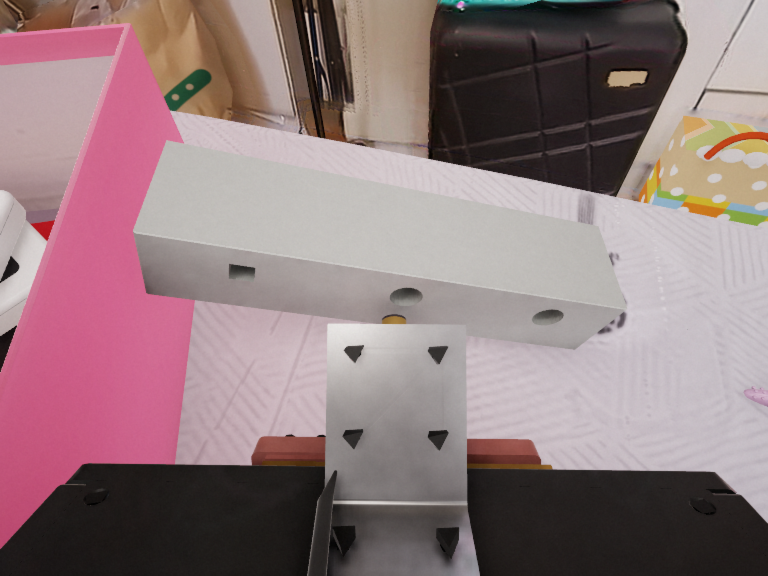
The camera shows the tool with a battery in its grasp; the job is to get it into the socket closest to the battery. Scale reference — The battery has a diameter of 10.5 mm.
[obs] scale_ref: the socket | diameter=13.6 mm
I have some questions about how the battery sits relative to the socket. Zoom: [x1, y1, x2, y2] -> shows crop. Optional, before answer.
[340, 270, 440, 370]
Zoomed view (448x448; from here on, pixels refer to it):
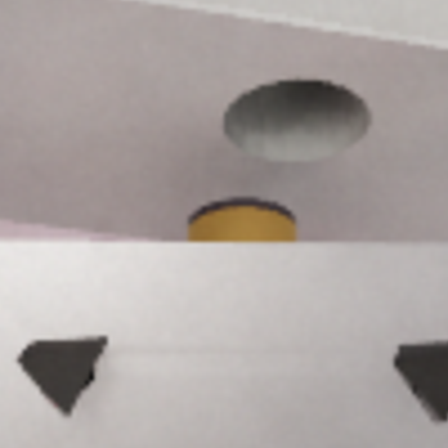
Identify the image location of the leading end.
[242, 221]
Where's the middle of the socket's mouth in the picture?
[296, 121]
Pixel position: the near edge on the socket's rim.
[295, 78]
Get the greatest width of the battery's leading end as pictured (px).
111
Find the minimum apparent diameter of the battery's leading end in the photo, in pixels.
52
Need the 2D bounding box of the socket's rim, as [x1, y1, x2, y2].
[222, 79, 370, 161]
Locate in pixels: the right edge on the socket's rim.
[371, 118]
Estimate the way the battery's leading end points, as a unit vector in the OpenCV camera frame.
[0.00, -0.85, 0.53]
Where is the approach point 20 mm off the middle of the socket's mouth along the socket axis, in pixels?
[305, 314]
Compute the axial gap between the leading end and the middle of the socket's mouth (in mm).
4.8
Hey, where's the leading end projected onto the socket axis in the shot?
[298, 165]
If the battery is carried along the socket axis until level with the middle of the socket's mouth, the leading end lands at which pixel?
[240, 178]
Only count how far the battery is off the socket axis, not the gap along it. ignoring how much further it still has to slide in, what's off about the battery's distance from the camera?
it's too far
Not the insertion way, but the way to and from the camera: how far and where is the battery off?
9.5 mm too far from the camera
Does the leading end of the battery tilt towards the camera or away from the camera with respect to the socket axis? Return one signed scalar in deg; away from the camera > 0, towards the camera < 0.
-3
